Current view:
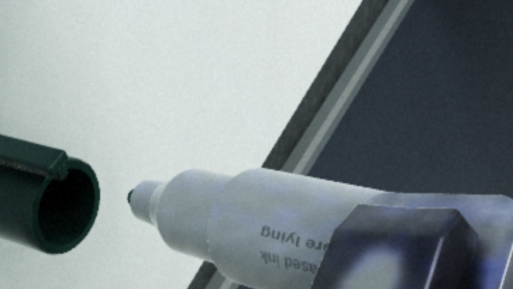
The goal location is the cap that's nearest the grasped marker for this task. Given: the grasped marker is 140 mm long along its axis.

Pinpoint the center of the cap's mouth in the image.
[67, 206]
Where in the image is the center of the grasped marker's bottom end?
[132, 196]
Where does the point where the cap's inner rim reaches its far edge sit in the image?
[92, 213]
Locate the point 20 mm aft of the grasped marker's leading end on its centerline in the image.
[209, 215]
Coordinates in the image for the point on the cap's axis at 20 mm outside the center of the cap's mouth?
[159, 232]
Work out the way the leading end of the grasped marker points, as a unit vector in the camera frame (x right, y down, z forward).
[-0.76, -0.14, 0.63]
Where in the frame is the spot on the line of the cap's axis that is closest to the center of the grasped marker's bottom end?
[126, 223]
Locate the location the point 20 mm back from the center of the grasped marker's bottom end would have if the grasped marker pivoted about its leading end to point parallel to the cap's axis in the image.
[231, 222]
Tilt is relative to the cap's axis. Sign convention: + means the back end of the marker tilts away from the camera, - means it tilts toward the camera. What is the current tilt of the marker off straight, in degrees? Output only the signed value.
-16
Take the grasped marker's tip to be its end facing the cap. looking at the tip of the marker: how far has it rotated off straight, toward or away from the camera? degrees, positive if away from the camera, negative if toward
+16°
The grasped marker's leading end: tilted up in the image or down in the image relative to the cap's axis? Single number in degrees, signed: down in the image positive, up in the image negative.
0
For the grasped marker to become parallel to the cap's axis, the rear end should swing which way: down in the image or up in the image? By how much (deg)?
0 degrees
